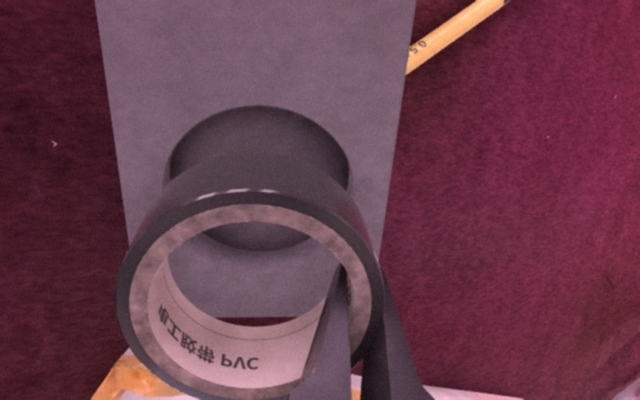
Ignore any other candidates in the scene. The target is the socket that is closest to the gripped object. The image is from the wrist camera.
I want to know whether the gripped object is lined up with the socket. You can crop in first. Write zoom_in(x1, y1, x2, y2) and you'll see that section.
zoom_in(70, 0, 450, 380)
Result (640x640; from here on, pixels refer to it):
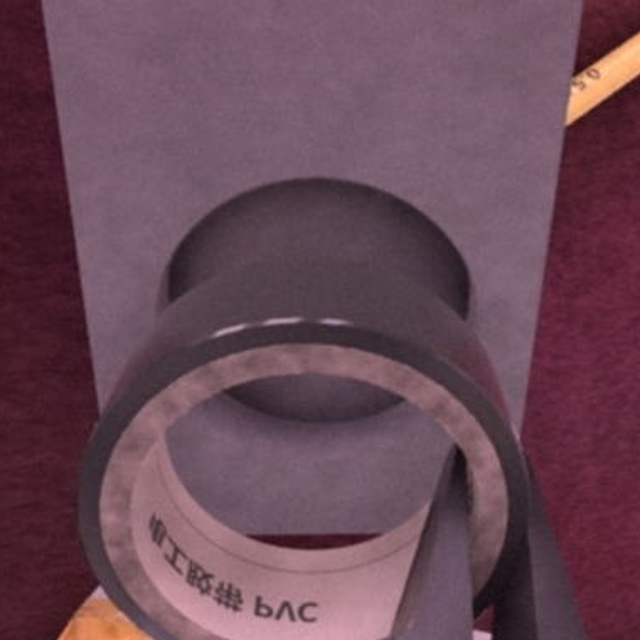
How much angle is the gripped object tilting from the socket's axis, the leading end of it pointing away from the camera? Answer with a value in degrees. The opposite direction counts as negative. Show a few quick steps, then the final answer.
If it were straight, the gripped object would be seen about 35° from end-on
It's seen about 32° from end-on
Its tail end leans 35 - 32 = 3° closer to the camera, so its leading end points farther from the camera
So: 3
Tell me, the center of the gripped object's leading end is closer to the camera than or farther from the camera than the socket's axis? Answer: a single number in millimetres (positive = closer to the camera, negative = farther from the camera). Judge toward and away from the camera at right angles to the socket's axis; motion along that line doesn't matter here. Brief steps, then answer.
Leading end at [314, 434], socket at [320, 332]
Gap along the axis ≈ 30.6 mm
Pushed straight in, it lands at [318, 335]
Its miss has a component of 3.3 px farther from the camera
Scale that way ≈ 4.85 px/mm
Offset = 3.3 / 4.85 = 0.7 mm
So: -0.7
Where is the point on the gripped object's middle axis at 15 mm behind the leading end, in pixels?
[310, 494]
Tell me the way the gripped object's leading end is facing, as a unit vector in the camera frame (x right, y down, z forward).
[-0.08, -0.43, 0.90]
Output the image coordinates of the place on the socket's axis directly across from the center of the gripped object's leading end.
[316, 430]
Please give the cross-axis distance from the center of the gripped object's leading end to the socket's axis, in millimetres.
0.8
